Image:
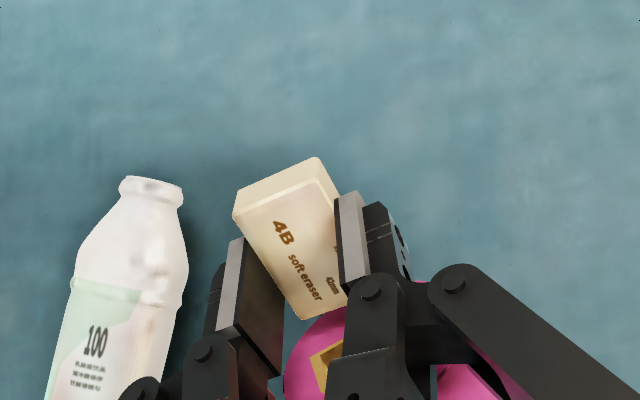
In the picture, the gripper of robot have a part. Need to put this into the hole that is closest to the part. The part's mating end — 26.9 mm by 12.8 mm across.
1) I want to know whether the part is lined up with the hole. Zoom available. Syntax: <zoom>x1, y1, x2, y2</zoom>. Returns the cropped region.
<zoom>170, 100, 470, 400</zoom>
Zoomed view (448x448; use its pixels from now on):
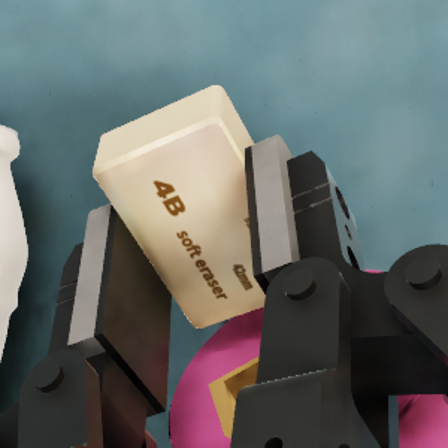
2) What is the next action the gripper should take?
Tilt the part's tail end 4 degrees away from the camera, pivoting on its leading end. Roll it 16 degrees counterclockwise, as seen from its tail end. Move the part 20.0 mm towards the camera. Then slide it straight in.
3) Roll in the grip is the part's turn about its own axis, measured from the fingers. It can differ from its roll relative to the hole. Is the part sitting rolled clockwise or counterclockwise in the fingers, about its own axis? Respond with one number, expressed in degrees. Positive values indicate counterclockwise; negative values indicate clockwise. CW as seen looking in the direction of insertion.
0
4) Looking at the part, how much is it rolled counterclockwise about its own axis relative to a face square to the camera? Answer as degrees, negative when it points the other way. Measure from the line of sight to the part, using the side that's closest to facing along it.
-20
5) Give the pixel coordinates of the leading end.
(256, 292)
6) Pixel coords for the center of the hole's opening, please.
(298, 365)
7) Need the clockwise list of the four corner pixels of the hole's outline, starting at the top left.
(223, 381), (352, 308), (378, 348), (239, 427)
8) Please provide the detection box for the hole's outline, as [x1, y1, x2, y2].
[223, 308, 378, 427]
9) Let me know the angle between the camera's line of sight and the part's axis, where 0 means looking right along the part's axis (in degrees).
55 degrees
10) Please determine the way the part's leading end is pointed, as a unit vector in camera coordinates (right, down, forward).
[0.45, 0.76, 0.46]
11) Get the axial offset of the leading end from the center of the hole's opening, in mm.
6.2 mm
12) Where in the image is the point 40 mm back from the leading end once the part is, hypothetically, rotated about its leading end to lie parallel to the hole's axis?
(164, 134)
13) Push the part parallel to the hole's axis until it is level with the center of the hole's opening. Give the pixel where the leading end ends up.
(269, 315)
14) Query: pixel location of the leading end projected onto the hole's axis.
(284, 341)
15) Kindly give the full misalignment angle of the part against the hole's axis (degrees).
5 degrees
